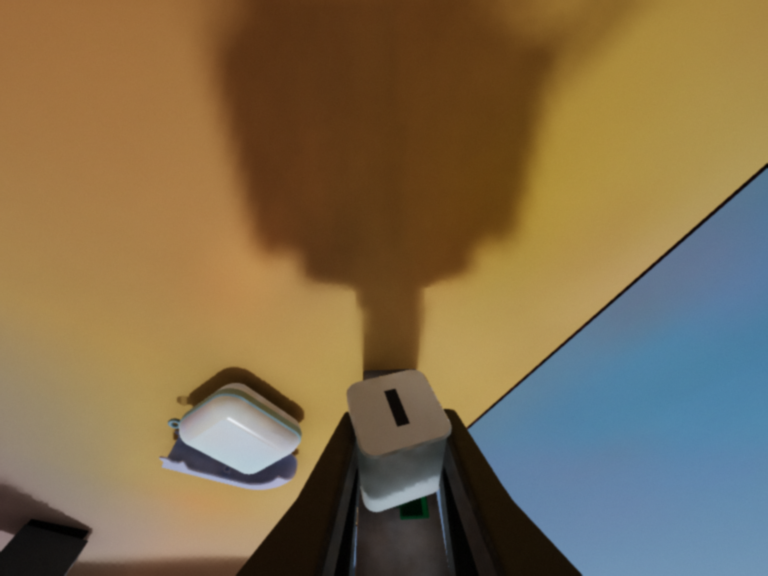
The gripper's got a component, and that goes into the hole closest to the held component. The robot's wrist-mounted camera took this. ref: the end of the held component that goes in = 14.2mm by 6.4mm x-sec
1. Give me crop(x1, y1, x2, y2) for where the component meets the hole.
crop(300, 400, 450, 550)
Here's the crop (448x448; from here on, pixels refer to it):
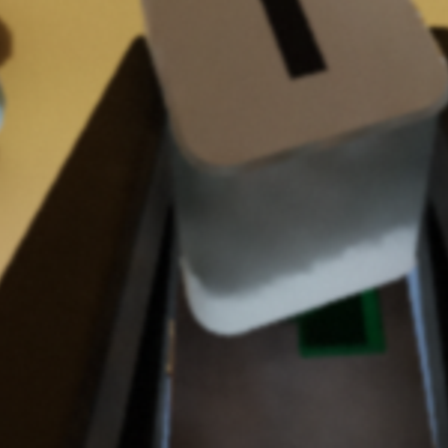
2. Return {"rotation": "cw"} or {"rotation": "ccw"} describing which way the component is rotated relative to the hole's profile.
{"rotation": "ccw"}
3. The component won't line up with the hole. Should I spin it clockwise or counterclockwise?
Spin it 14.3° clockwise.
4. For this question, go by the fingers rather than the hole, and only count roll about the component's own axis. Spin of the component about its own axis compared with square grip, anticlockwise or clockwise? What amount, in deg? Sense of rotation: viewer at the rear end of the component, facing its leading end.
Anticlockwise, 16.8°
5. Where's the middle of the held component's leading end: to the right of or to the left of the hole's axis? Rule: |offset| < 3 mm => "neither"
Left
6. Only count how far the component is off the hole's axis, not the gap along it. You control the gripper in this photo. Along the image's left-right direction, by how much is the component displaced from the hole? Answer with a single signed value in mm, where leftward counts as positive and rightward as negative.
+7 mm
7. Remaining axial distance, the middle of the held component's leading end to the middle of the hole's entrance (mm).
1 mm
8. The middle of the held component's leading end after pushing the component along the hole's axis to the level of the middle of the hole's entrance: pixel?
[279, 264]
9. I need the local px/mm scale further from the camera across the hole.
8.8
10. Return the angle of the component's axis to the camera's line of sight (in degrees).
26.3°
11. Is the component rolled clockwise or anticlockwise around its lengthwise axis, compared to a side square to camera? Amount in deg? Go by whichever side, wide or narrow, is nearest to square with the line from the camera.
Anticlockwise, 19.6°
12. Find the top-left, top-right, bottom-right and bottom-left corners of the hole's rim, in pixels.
[293, 199], [361, 196], [381, 345], [303, 347]
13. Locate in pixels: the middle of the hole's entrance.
[334, 267]
